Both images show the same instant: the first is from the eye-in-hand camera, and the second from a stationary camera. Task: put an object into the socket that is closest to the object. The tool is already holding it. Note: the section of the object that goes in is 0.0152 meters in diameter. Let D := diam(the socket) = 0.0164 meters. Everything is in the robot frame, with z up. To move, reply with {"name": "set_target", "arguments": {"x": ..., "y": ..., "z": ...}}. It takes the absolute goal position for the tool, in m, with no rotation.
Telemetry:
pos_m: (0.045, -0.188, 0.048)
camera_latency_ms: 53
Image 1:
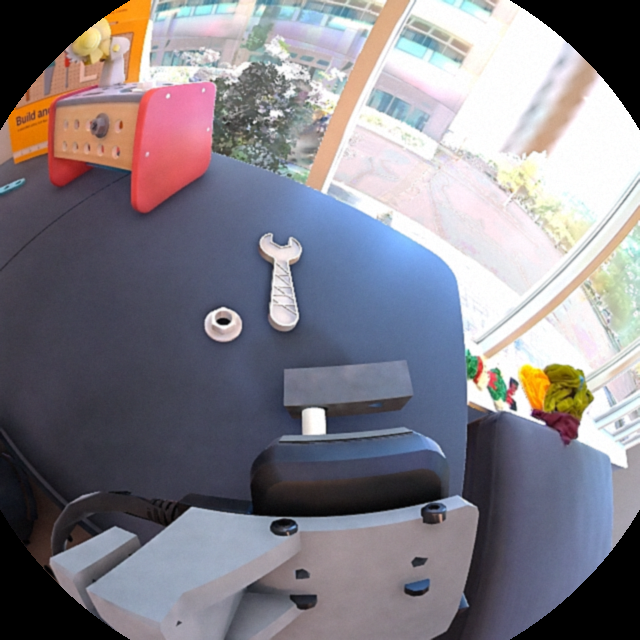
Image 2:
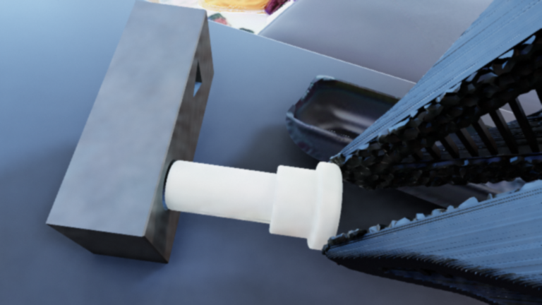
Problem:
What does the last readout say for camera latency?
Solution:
53 ms
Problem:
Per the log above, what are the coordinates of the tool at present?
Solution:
(0.045, -0.188, 0.048)
